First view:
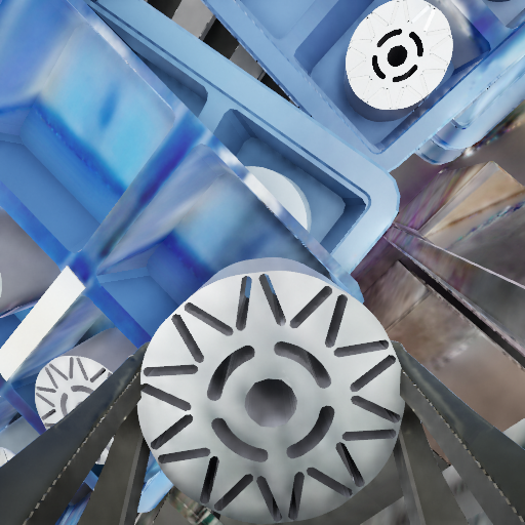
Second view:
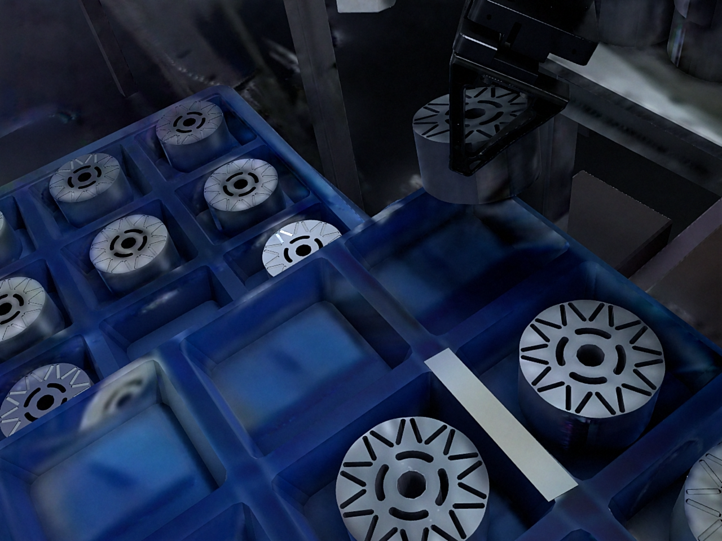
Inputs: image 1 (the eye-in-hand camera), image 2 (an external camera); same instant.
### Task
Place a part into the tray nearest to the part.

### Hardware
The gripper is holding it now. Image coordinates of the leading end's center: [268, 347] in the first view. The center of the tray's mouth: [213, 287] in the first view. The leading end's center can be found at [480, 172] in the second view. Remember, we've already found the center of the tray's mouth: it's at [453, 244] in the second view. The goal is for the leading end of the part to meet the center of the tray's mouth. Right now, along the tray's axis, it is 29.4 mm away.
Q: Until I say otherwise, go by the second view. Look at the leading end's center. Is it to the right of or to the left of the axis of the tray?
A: right

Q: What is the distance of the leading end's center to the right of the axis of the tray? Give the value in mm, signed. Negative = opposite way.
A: +18.9

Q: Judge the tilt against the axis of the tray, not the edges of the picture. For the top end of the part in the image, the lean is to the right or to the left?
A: left

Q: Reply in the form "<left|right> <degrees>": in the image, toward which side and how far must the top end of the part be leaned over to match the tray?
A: right 4

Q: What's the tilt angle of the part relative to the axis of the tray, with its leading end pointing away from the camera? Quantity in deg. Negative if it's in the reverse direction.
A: -13

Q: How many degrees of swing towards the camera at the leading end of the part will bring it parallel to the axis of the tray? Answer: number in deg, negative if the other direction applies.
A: -13

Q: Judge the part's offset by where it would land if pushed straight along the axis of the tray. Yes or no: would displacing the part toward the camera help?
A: Yes

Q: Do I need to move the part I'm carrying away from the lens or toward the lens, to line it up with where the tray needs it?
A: I need to move it toward the lens.
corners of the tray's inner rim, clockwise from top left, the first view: [201, 136], [361, 302], [223, 412], [91, 275]
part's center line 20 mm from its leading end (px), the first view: [269, 369]
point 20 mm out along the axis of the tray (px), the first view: [196, 299]
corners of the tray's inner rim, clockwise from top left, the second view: [339, 243], [468, 165], [574, 245], [436, 340]
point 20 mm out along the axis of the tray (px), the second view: [452, 222]
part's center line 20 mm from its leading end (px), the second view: [477, 144]
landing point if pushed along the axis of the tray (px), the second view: [481, 205]
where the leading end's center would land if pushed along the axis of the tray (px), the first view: [280, 319]

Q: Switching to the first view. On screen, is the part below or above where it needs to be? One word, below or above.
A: below

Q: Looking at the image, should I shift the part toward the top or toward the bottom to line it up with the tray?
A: Shift it toward the top of the image.

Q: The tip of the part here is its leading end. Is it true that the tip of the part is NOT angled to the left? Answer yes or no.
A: no

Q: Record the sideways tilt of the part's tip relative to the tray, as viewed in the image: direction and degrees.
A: Left, 13°
